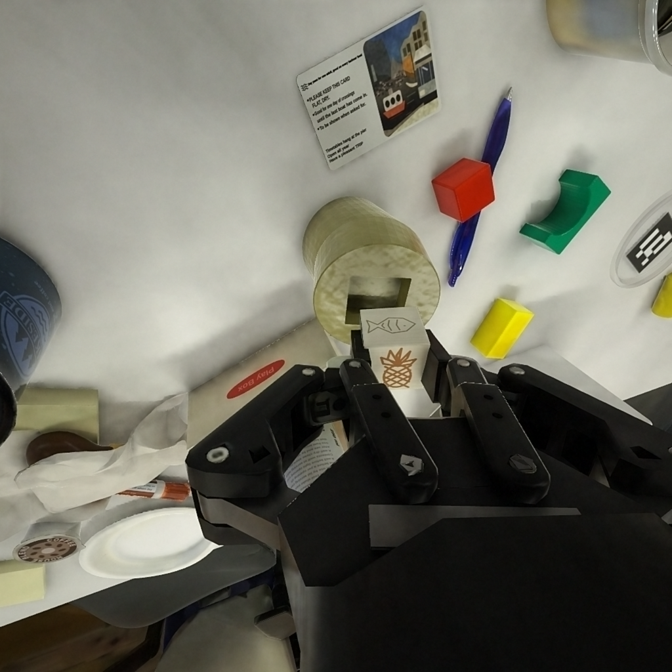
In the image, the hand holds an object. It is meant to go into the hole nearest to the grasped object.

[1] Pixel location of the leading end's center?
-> (387, 330)

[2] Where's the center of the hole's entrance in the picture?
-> (376, 302)

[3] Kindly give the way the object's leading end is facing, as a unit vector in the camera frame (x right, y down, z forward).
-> [-0.01, -0.62, 0.78]

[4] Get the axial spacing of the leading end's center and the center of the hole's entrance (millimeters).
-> 22.7 mm

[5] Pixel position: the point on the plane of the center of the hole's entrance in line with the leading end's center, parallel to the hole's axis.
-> (381, 305)

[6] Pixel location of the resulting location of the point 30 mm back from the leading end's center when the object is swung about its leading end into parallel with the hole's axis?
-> (396, 370)

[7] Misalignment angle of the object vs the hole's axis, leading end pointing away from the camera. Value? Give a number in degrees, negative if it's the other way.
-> 3.0

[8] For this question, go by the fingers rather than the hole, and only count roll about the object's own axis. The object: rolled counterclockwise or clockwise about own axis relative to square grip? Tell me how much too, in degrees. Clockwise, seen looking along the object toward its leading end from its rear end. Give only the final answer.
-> Counterclockwise, 5.1°

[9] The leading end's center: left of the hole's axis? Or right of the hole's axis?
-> Right

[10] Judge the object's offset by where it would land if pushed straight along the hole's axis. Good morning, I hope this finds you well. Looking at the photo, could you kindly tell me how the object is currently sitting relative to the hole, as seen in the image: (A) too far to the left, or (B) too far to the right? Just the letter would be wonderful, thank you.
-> B

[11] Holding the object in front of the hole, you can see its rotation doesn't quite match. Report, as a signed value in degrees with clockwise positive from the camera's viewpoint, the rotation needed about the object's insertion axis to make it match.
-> +7.7 degrees

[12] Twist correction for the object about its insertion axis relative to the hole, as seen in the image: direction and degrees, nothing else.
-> clockwise 7.7°

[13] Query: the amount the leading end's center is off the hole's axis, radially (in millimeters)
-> 4.4 mm
